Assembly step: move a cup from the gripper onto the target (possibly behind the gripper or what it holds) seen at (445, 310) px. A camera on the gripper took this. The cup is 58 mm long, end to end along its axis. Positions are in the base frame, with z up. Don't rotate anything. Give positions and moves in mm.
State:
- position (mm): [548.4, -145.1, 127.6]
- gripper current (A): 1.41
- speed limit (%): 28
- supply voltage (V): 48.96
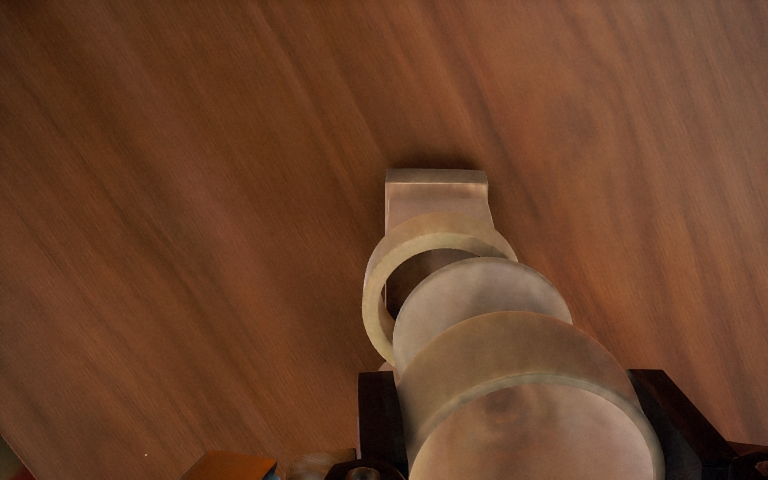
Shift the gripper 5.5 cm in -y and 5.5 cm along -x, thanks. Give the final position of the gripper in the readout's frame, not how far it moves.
[493.4, -200.1, 127.6]

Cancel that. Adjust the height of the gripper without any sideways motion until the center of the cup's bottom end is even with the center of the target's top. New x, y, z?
[548.4, -145.1, 118.3]
